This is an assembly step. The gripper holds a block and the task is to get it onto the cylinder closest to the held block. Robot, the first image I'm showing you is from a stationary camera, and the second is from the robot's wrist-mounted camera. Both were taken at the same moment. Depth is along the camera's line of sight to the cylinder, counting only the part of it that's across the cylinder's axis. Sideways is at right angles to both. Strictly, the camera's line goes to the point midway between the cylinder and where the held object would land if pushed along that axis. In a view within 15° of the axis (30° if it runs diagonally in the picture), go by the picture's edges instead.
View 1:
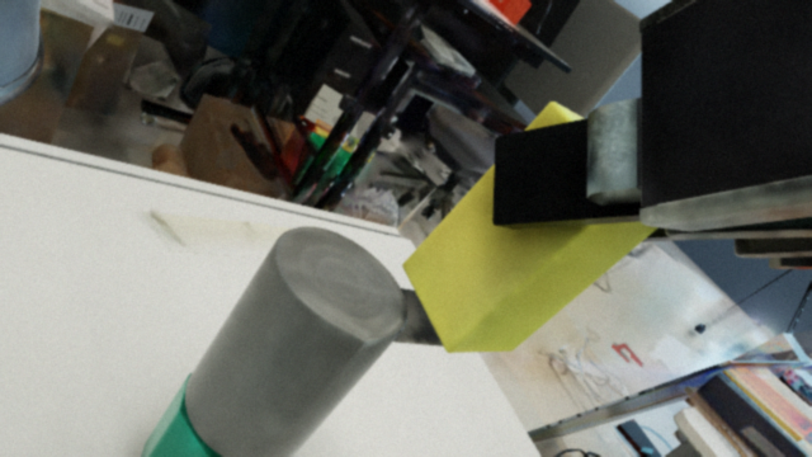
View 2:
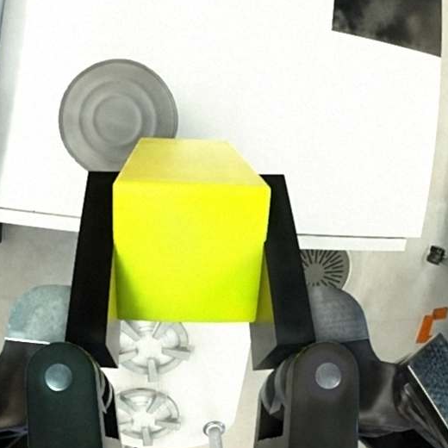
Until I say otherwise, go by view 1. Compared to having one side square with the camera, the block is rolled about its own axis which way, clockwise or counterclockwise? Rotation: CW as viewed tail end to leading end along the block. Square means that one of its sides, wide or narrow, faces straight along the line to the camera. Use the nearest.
Clockwise

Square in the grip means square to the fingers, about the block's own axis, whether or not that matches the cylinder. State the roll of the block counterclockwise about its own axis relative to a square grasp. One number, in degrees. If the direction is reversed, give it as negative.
-1

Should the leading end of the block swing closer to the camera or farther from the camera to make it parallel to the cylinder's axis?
Closer

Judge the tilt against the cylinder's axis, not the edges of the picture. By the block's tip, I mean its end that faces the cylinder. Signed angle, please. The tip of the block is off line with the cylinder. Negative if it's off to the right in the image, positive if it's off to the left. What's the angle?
4°
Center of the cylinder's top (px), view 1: [344, 280]
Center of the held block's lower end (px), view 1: [456, 309]
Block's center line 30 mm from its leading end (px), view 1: [529, 239]
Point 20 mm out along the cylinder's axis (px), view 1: [382, 229]
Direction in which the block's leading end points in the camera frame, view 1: [-0.58, 0.67, 0.46]
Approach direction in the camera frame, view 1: [-0.55, 0.72, 0.41]
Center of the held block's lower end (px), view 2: [183, 183]
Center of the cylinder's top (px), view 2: [115, 121]
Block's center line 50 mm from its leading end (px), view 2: [187, 239]
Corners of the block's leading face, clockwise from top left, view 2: [139, 137], [229, 140], [223, 226], [138, 223]
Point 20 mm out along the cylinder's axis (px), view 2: [106, 122]
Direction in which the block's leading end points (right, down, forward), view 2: [0.00, -0.18, 0.98]
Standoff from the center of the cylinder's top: 11.4 mm
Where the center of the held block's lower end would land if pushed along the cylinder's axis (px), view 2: [182, 177]
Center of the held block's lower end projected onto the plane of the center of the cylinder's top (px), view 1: [433, 335]
